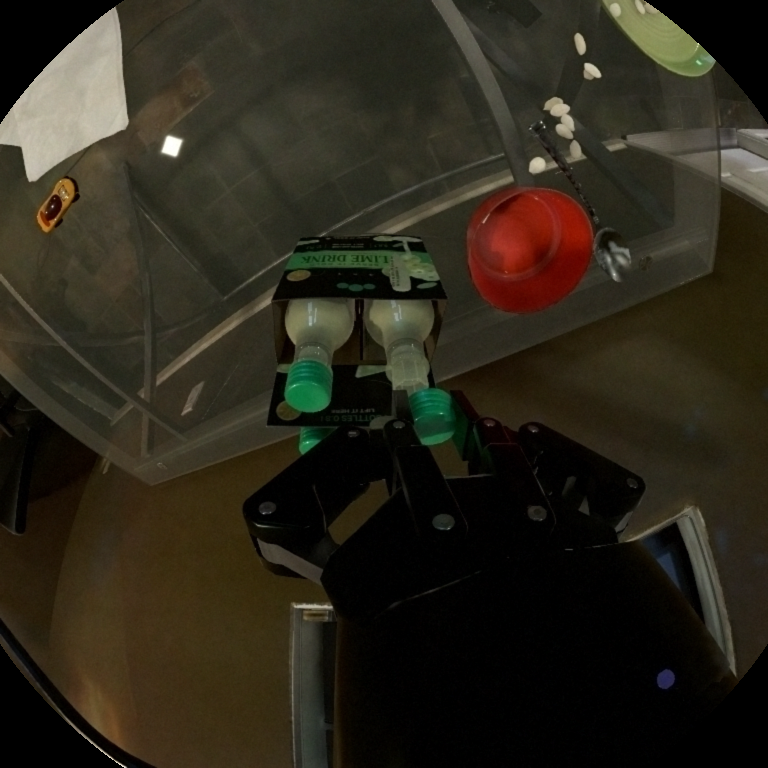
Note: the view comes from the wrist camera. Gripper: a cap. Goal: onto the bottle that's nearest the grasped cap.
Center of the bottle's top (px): [410, 390]
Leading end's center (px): [428, 404]
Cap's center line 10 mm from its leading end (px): [430, 419]
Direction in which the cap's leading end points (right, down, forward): [-0.02, -0.67, 0.74]
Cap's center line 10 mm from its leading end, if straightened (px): [431, 420]
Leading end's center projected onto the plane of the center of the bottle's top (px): [425, 392]

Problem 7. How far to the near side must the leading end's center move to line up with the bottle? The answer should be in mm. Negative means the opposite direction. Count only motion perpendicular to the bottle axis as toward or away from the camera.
3.7

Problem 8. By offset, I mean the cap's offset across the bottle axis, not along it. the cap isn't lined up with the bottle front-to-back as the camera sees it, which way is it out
back, away from the camera
